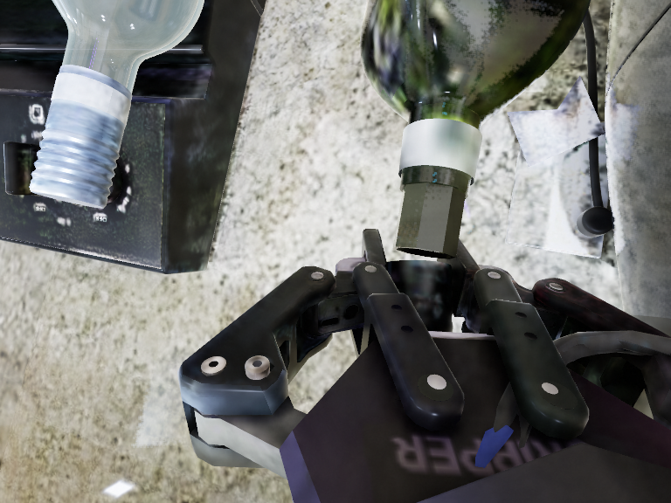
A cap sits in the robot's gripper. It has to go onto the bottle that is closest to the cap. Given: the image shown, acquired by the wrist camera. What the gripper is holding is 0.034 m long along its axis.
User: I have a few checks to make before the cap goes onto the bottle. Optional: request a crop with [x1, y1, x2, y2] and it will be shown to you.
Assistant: [330, 200, 460, 330]
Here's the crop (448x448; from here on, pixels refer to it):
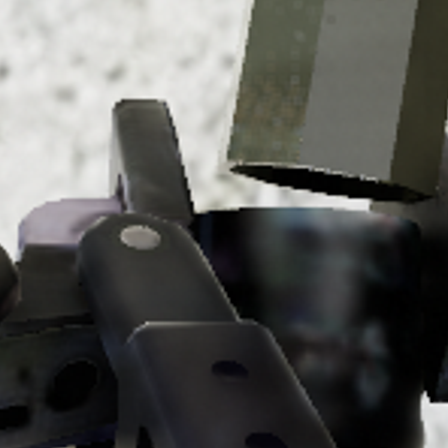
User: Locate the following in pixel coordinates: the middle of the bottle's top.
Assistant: (321, 183)
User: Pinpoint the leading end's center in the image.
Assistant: (290, 229)
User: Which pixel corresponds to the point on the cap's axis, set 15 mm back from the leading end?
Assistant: (290, 350)
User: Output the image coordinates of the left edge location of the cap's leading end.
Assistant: (164, 228)
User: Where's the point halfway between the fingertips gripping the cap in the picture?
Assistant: (268, 170)
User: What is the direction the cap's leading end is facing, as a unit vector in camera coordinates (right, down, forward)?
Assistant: [0.04, -0.98, 0.20]
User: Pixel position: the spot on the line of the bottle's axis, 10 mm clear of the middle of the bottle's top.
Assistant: (308, 266)
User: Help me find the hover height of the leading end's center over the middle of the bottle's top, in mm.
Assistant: 5 mm
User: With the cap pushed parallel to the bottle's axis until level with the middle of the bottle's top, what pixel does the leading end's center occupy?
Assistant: (297, 187)
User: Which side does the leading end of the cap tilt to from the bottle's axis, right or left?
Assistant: left
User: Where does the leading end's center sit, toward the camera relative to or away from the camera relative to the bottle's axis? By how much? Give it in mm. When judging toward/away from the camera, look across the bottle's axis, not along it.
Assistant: Can't tell exactly from this view: somewhere between 2 mm toward and 10 mm away. I'd look again from closer, or from another side.
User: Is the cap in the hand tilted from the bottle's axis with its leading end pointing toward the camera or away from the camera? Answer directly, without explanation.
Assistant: away
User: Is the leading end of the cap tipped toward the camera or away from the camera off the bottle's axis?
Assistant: away
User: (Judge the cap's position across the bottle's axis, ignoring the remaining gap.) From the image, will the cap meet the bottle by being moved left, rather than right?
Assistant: No
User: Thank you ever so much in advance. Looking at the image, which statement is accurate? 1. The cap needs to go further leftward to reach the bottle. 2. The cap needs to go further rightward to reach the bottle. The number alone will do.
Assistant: 2
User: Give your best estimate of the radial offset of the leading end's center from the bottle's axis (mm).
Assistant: 9 mm
